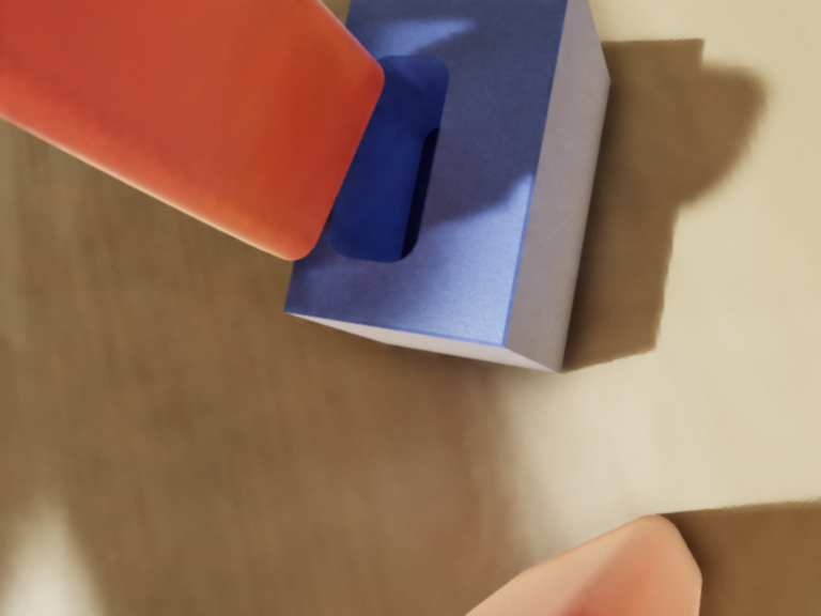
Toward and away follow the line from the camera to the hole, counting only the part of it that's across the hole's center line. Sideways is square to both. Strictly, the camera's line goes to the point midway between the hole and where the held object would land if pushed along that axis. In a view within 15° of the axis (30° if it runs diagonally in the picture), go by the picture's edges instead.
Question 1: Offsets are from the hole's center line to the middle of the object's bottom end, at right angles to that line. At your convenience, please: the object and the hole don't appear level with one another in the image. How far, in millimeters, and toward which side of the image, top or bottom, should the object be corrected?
Toward the top, 9.3 mm
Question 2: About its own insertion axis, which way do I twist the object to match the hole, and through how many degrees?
Counterclockwise, through 13.0 degrees.
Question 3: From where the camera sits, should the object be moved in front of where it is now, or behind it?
in front
